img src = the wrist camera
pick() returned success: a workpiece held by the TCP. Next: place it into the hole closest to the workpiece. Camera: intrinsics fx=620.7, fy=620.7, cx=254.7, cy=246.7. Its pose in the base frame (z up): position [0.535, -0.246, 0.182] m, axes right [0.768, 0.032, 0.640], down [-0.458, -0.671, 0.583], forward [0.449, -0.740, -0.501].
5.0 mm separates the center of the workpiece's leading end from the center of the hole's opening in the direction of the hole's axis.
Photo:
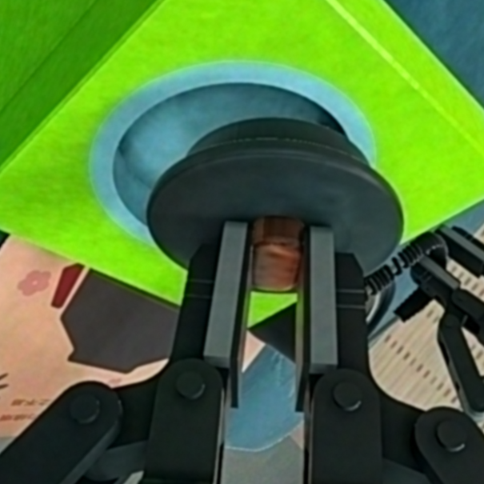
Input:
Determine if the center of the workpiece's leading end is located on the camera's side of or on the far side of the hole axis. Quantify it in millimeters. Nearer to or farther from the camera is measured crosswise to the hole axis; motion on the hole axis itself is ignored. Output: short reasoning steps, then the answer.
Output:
Leading end at (276, 183), hole at (234, 178)
Gap along the axis ≈ 5.0 mm
Pushed straight in, it lands at (274, 169)
Its miss has a component of 5.2 px towards the camera
Scale that way ≈ 2.61 px/mm
Offset = 5.2 / 2.61 = 2.0 mm
Answer: camera's side, 2.0 mm

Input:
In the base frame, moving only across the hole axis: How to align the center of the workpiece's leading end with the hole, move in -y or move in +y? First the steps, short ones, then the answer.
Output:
Move right ≈ -10.7 mm, along [0.80, 0.11, 0.58]
Move away from the camera ≈ 2.0 mm, along [0.15, -0.99, -0.02]
y: -10.7 × 0.11 + 2.0 × -0.99 = -3.2 mm
Answer: -y

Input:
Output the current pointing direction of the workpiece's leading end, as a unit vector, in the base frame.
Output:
[0.67, 0.18, -0.72]

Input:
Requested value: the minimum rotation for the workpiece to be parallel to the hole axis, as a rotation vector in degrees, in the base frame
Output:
[-4, 8, -2]

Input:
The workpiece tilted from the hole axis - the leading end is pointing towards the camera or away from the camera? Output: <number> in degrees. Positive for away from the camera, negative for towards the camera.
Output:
-4

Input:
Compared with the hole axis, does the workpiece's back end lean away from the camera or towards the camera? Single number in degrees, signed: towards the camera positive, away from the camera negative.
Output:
-4
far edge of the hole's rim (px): (244, 248)
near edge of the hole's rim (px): (221, 83)
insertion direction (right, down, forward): [-0.07, -0.80, 0.59]
